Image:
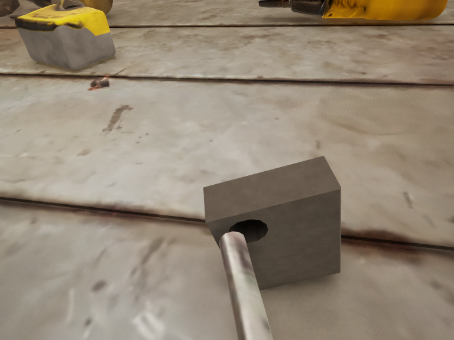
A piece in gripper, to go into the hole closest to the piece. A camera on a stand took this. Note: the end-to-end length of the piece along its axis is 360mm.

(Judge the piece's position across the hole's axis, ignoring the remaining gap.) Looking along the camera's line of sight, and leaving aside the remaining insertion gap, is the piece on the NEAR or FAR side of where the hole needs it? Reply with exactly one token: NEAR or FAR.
NEAR
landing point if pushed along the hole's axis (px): (230, 227)
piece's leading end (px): (232, 239)
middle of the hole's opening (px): (247, 231)
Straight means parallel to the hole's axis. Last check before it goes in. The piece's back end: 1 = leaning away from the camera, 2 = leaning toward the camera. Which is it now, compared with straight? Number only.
2
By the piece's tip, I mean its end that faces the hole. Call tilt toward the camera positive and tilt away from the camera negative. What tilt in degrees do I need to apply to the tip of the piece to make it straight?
+4°
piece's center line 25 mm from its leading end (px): (242, 308)
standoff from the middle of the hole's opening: 5.3 mm
